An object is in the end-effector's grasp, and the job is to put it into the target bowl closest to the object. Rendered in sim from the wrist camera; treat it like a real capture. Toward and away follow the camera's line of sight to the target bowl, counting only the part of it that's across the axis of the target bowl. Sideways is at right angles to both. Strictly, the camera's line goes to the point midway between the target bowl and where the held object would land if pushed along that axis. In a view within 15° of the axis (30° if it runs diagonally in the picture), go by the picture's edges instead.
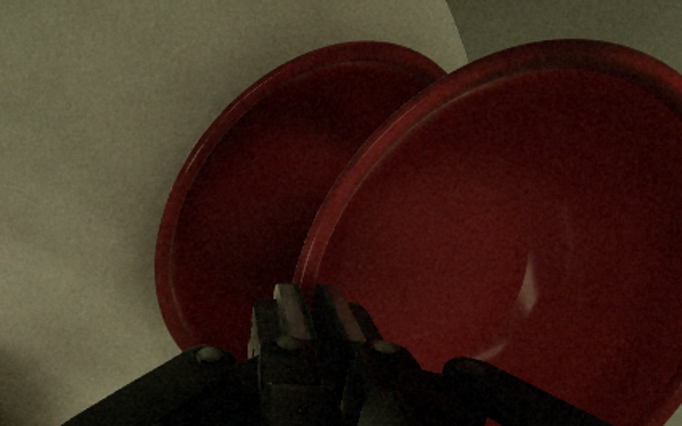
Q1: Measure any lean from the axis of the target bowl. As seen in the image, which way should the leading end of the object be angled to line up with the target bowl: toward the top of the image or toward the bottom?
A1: top
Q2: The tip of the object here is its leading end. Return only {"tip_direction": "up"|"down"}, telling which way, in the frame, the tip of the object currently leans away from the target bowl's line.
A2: {"tip_direction": "down"}
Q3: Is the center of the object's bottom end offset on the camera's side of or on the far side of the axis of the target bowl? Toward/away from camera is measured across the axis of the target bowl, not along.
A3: Far side
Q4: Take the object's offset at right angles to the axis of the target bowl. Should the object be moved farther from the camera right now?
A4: No
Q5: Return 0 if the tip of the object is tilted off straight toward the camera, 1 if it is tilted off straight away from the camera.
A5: 1
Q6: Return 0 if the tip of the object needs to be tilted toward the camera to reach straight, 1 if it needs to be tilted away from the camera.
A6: 0
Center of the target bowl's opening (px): (331, 244)
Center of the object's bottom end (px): (433, 274)
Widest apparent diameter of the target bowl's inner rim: 364 px
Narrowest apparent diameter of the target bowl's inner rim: 257 px
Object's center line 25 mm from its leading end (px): (469, 290)
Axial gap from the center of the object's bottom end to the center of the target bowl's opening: 34 mm
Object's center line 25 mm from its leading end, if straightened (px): (477, 304)
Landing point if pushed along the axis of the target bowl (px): (383, 239)
